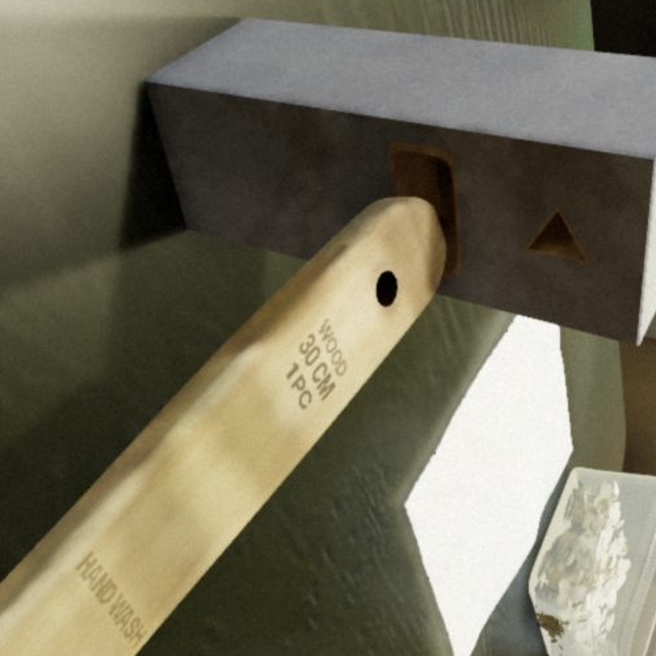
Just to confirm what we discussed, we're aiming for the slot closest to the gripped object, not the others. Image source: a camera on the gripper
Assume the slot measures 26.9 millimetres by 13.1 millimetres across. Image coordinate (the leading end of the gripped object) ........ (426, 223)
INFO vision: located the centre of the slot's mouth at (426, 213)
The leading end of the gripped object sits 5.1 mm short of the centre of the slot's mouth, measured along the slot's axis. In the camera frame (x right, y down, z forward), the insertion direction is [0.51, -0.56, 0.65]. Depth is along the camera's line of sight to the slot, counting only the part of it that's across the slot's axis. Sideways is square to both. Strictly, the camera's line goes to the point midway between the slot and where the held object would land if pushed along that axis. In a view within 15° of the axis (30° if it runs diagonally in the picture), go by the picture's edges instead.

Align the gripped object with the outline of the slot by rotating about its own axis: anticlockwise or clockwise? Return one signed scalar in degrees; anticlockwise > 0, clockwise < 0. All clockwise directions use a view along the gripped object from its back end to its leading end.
-13.0
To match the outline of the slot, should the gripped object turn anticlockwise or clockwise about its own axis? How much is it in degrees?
clockwise, 13.0 degrees
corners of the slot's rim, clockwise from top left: (391, 148), (451, 159), (459, 274), (403, 260)
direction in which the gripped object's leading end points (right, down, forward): [0.50, -0.57, 0.65]
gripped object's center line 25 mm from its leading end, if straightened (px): (361, 297)
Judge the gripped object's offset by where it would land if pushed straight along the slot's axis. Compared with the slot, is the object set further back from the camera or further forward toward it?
Further forward
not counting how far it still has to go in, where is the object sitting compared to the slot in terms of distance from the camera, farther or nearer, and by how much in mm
nearer, 3 mm
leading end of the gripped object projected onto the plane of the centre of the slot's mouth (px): (438, 210)
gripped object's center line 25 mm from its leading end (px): (362, 299)
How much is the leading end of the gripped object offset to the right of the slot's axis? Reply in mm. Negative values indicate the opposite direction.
+2
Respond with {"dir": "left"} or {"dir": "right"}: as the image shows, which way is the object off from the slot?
{"dir": "right"}
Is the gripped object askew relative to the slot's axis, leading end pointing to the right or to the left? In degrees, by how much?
left, 0.8 degrees
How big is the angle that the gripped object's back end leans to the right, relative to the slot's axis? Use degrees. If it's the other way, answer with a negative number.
+0.8
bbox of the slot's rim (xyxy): [391, 148, 459, 274]
